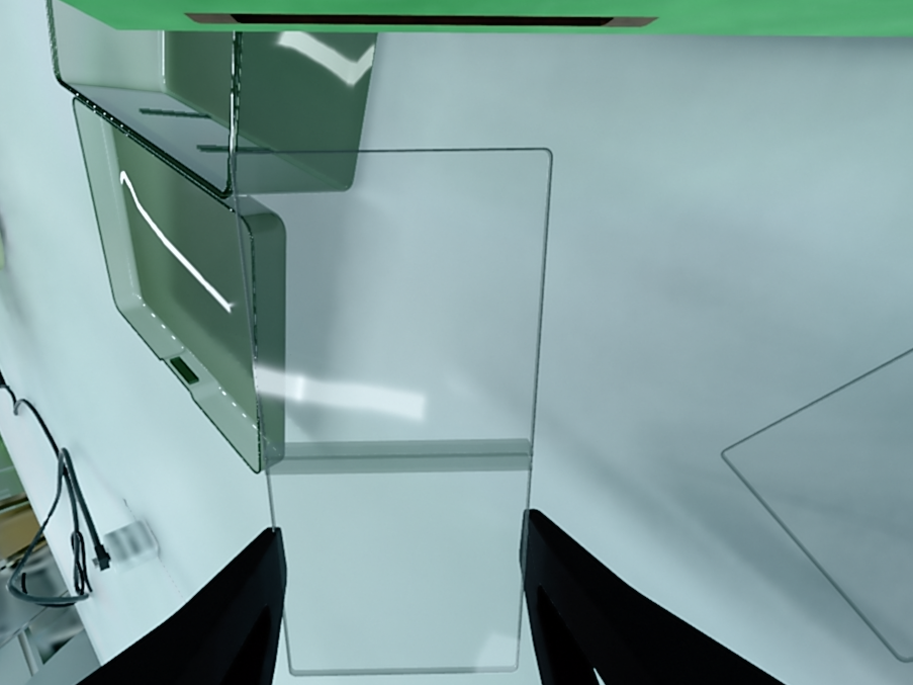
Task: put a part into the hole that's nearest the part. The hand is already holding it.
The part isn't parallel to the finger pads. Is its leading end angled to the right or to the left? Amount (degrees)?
0°
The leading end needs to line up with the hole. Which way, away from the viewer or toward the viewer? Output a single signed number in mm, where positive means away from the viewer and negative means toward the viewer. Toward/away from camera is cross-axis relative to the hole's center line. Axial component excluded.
-2.1
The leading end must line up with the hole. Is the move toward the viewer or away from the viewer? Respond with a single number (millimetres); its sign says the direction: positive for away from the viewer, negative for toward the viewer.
-2.1
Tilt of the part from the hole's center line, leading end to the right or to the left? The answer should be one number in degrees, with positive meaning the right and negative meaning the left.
-1
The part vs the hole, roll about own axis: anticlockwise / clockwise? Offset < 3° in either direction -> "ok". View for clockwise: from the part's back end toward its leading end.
ok
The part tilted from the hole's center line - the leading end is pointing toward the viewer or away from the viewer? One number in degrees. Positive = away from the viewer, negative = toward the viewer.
0
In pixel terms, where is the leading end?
x=391, y=149
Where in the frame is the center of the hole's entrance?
x=422, y=20
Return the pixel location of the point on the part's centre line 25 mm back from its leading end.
x=395, y=306
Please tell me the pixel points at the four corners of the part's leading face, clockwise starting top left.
x=227, y=151, x=554, y=147, x=551, y=147, x=231, y=152
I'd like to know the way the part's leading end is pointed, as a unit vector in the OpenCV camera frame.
[-0.01, -0.95, -0.32]
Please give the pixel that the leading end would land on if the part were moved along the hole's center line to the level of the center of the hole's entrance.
x=390, y=24
